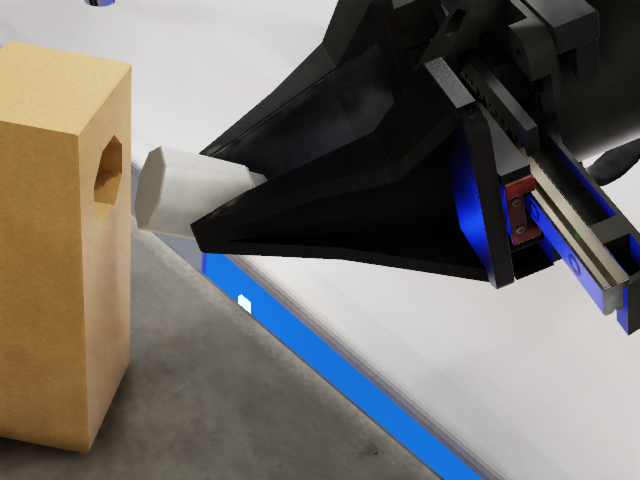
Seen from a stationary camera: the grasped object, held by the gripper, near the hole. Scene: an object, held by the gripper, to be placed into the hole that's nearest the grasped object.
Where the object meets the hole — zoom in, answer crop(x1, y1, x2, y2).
crop(20, 50, 230, 260)
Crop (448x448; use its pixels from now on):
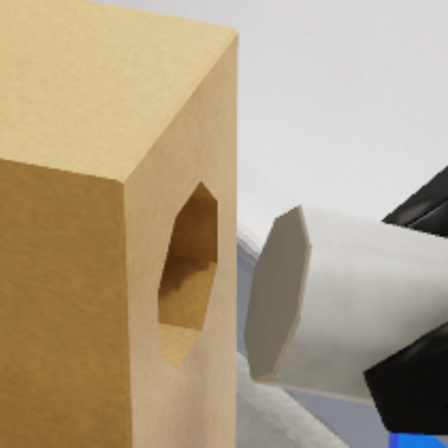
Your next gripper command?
Tilt the object's back end 30° closer to the camera, pivoting on its leading end. Then guide it straight in.
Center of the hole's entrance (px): (189, 276)
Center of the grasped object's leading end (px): (273, 292)
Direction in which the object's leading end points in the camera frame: [-0.86, -0.18, -0.48]
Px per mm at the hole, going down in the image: 7.8
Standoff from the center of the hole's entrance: 11 mm
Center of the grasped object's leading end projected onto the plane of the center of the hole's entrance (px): (188, 276)
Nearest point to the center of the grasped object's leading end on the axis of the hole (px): (274, 292)
